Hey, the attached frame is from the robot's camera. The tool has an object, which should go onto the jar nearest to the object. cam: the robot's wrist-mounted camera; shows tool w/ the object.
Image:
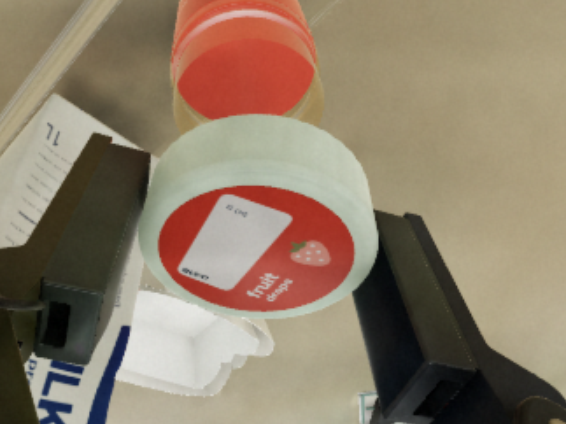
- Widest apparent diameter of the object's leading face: 217 px
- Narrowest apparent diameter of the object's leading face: 154 px
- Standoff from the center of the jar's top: 35.9 mm
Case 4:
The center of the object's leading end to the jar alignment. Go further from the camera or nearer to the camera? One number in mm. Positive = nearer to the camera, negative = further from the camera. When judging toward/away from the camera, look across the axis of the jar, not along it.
4.4
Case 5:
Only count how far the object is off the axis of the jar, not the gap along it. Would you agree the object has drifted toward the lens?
No
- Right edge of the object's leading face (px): (368, 197)
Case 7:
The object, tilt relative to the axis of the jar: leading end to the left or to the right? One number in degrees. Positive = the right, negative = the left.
7
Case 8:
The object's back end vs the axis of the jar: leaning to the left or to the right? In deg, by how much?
Left, 7°
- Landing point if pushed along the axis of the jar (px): (248, 121)
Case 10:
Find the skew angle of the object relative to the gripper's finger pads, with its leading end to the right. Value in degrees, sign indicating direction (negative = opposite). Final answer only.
0
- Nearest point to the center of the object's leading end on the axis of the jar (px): (259, 188)
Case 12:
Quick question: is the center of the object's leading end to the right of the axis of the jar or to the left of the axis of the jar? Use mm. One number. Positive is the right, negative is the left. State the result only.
-0.6
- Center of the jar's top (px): (249, 109)
